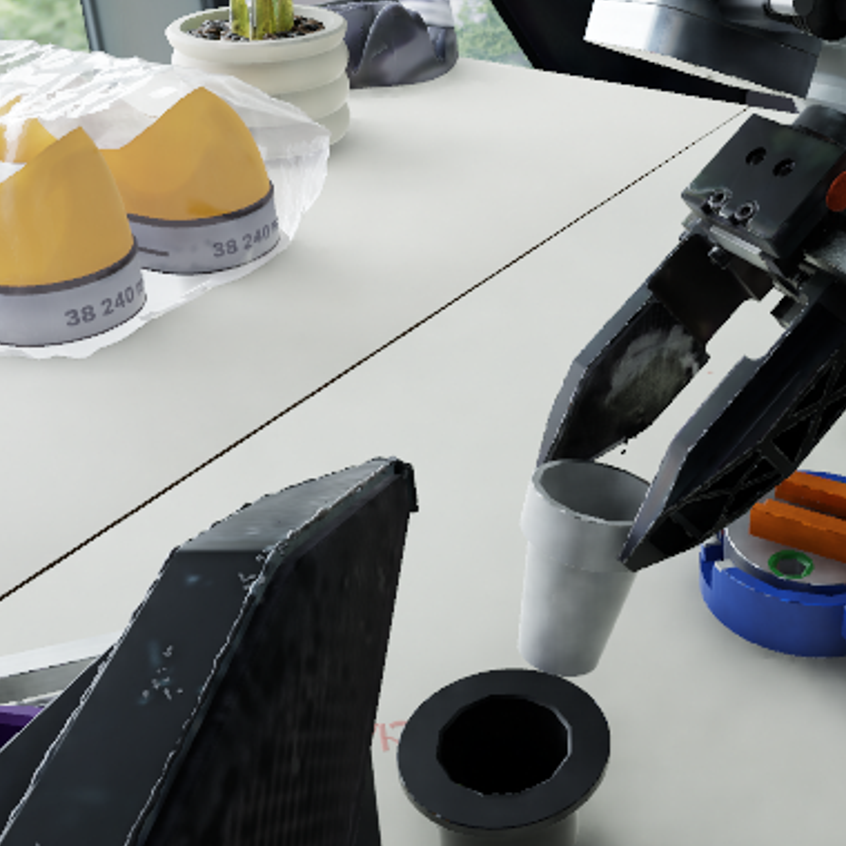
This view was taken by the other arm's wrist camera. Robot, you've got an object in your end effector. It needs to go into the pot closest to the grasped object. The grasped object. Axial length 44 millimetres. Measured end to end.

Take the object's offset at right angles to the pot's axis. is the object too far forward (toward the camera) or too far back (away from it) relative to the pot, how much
too far back, 14 mm

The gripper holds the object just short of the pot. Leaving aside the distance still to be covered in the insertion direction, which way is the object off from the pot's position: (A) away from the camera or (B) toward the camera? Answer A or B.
A

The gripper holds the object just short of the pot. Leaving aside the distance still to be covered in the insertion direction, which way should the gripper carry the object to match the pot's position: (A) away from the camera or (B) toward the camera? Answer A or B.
B

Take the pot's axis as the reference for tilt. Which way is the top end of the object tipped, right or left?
It's tipped right.

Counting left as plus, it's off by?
-13 mm

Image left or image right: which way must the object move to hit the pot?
Image left

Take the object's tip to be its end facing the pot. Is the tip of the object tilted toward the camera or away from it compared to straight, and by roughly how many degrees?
Toward the camera, 8.2°

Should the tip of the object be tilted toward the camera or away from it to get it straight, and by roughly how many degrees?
Away from the camera, 8.2°

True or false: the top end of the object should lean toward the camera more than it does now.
True
